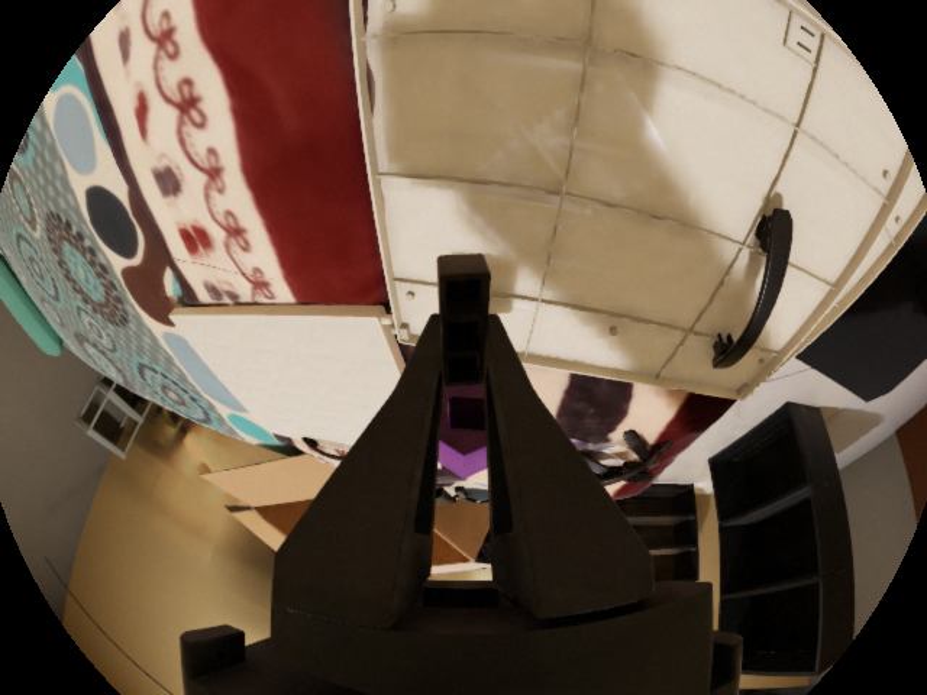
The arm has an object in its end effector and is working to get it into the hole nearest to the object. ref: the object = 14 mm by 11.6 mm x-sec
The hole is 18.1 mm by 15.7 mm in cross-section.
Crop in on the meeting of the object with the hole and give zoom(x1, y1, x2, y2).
zoom(330, 240, 560, 470)
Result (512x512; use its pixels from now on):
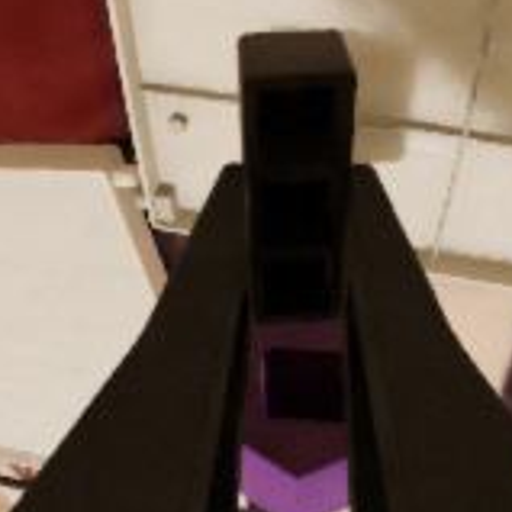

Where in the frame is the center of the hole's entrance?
(305,383)

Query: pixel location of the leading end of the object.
(292,296)

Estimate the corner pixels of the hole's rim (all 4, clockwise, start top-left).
(263,346), (352,352), (349,422), (255,415)

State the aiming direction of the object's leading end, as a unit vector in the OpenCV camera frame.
[-0.01, 0.74, 0.68]

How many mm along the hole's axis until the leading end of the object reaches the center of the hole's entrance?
33.2 mm

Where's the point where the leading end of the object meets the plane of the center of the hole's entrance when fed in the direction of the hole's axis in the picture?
(293,393)

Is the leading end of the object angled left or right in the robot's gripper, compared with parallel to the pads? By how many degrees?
0°

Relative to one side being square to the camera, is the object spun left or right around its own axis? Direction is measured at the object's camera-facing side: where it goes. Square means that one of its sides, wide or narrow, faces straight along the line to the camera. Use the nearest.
right

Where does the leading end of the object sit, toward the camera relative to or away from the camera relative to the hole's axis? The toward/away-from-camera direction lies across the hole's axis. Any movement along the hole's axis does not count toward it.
toward

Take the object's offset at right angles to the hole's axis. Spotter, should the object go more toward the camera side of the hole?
No

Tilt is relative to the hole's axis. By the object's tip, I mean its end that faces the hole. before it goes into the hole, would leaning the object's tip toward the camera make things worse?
yes

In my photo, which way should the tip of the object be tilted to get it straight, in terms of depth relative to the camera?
Away from the camera

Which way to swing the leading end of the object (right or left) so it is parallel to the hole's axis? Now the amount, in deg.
0°

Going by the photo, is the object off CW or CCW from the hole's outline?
It's off 11° CCW.
